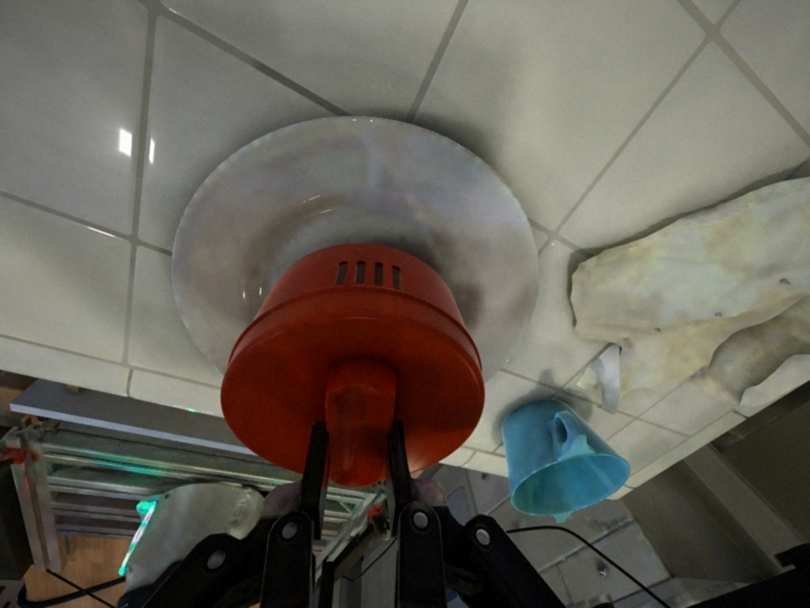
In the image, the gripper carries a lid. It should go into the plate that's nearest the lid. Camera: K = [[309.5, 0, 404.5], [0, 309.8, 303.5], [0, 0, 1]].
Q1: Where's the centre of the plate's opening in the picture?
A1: (363, 317)
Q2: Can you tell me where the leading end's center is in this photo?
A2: (365, 332)
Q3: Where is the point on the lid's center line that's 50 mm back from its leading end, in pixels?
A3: (361, 397)
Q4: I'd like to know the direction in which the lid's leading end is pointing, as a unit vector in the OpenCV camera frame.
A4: [-0.07, -0.56, 0.83]
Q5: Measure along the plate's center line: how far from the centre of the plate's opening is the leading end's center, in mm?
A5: 2.4 mm
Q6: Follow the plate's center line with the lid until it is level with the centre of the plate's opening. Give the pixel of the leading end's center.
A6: (365, 330)
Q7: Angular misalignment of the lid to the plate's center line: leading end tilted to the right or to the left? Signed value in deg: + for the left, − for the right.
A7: -1
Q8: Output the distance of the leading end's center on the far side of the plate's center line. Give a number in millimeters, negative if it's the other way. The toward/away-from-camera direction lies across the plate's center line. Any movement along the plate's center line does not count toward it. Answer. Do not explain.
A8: 9.9
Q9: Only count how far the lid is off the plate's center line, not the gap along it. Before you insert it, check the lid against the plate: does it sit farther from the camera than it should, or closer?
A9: Farther
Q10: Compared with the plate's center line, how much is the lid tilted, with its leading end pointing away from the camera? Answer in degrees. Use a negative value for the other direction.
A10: -1
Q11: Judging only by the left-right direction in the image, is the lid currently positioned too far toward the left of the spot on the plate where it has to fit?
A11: No
